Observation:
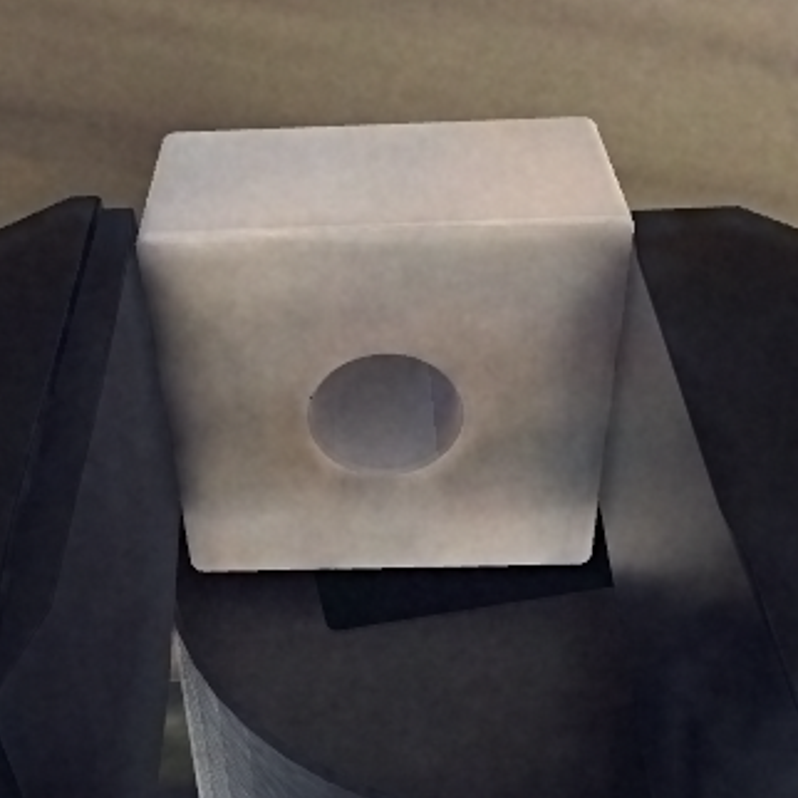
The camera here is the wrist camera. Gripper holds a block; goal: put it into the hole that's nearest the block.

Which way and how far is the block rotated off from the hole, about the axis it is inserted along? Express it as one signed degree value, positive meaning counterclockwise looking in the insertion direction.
-10.7°

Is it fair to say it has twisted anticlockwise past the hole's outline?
No

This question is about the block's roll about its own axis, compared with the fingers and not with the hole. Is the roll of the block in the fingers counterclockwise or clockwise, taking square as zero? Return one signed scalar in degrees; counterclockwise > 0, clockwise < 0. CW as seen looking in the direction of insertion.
+0.6

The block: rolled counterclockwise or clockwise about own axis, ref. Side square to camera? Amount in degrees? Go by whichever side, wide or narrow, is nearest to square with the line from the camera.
1.4 deg counterclockwise

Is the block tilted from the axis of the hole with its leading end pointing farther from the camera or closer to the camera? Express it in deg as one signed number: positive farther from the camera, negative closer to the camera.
+0.6

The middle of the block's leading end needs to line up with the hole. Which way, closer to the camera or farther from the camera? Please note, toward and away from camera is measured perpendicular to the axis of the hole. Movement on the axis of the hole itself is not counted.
farther

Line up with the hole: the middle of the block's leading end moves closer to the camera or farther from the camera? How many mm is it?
2.5 mm farther
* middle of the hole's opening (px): (499, 525)
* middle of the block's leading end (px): (387, 502)
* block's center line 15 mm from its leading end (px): (385, 347)
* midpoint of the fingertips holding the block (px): (383, 339)
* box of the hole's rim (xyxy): [293, 436, 725, 631]
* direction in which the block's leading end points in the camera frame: [0.04, 0.81, 0.59]

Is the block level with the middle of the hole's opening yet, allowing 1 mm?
no
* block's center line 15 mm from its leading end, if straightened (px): (386, 346)
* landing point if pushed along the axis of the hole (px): (387, 542)
